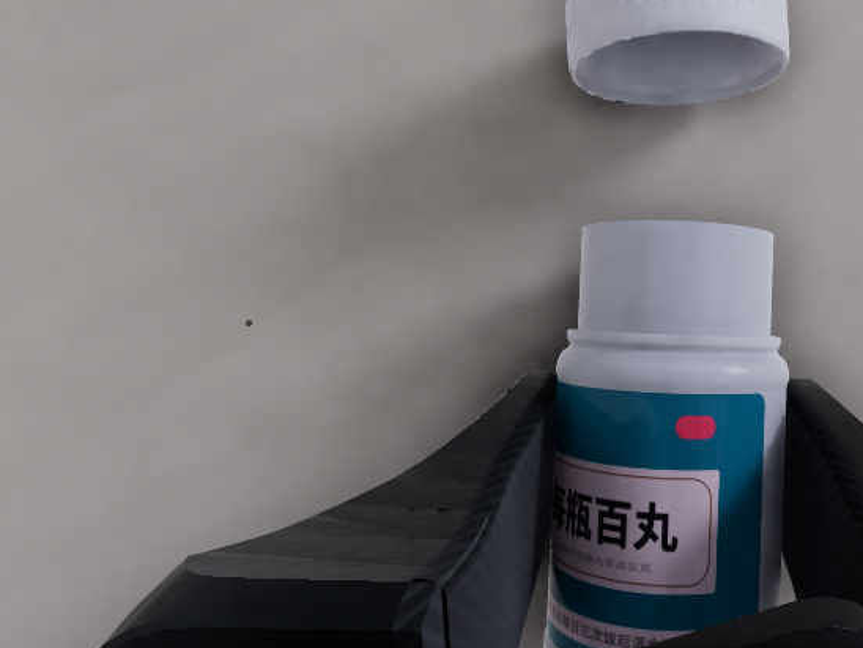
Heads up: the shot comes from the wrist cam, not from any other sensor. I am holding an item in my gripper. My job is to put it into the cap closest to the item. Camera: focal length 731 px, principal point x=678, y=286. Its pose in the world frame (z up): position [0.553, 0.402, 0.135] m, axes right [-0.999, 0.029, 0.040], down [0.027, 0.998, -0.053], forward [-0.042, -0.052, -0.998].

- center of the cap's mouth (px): x=679, y=72
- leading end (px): x=677, y=233
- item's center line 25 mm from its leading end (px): x=672, y=390
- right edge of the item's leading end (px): x=772, y=236
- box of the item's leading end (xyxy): [582, 220, 773, 243]
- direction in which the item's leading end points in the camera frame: [0.04, -1.00, 0.04]
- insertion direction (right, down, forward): [-0.06, -1.00, 0.05]
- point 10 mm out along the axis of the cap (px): x=683, y=133
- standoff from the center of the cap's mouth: 26.0 mm
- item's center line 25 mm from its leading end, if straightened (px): x=686, y=390
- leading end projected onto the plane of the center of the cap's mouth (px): x=668, y=73
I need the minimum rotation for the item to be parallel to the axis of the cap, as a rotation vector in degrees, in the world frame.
[1, 0, 5]
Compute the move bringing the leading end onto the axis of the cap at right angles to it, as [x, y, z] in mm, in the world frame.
[-1.7, 0.0, 0.2]
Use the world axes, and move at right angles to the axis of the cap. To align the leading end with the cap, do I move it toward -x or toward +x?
-x
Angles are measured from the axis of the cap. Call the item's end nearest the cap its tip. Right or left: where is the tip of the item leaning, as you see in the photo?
right
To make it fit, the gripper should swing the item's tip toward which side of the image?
Left
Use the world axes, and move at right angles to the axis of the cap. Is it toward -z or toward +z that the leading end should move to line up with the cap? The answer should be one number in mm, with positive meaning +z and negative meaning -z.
0.2
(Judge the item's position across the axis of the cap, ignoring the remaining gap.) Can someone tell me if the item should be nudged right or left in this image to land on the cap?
It should be nudged right.
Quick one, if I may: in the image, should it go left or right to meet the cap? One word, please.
right
